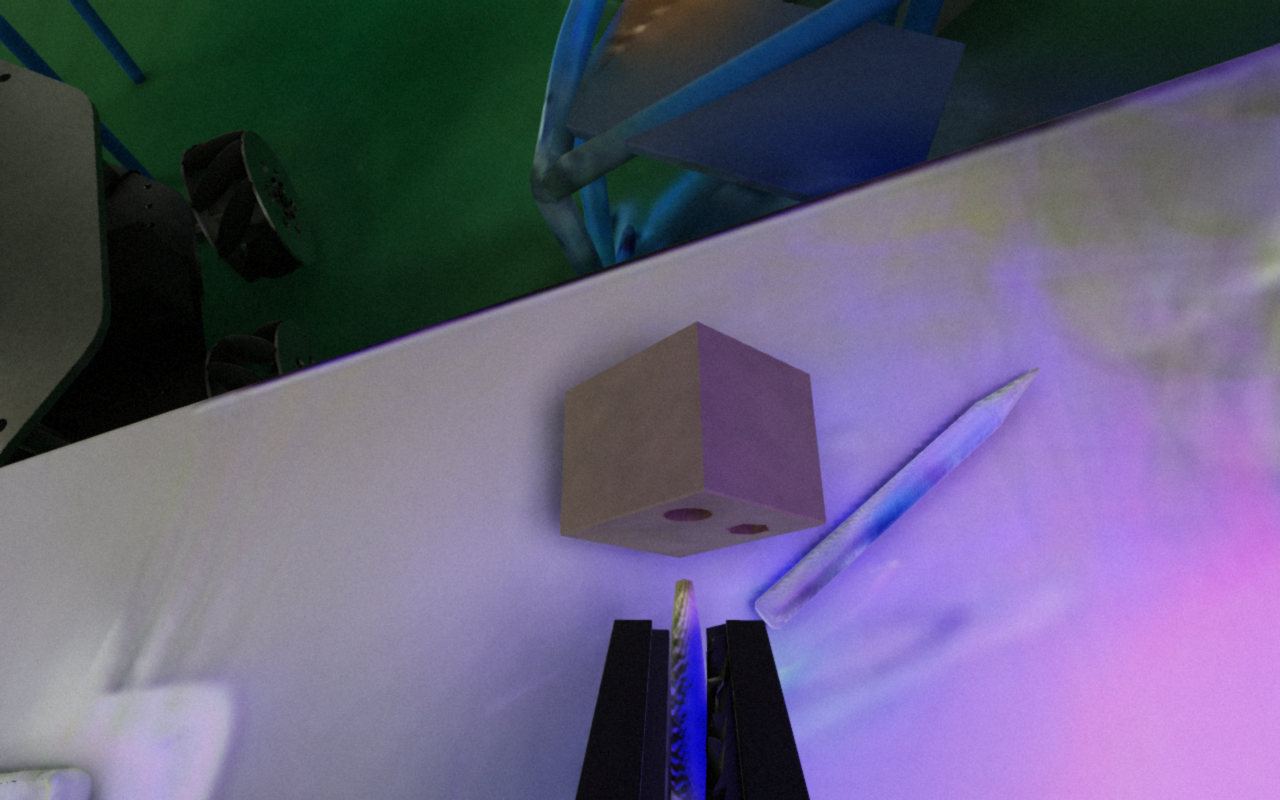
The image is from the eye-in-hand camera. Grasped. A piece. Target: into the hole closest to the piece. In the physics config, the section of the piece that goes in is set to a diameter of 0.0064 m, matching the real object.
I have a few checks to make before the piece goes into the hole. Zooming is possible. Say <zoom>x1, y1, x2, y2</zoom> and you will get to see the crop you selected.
<zoom>550, 460, 860, 770</zoom>
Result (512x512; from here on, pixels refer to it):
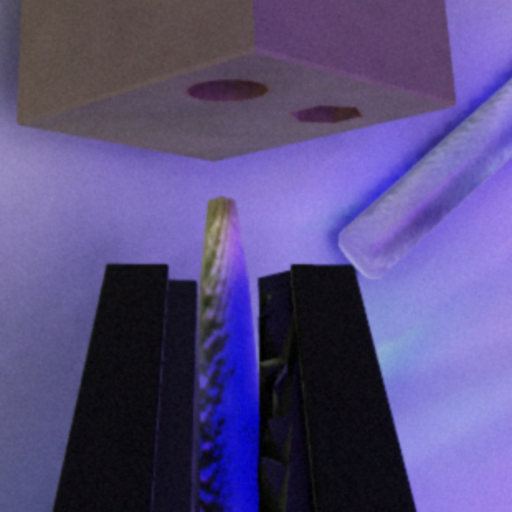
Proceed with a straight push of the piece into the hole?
No. Move the piece 1.3 mm away from the camera. Then guide it straight in.
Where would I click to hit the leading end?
[221, 196]
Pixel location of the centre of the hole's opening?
[227, 90]
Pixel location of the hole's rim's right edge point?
[268, 89]
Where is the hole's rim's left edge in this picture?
[186, 91]
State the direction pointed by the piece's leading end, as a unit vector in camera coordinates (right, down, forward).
[-0.01, -0.93, 0.38]
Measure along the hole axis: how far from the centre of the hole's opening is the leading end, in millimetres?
12.8 mm
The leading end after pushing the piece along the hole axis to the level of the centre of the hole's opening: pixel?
[218, 88]
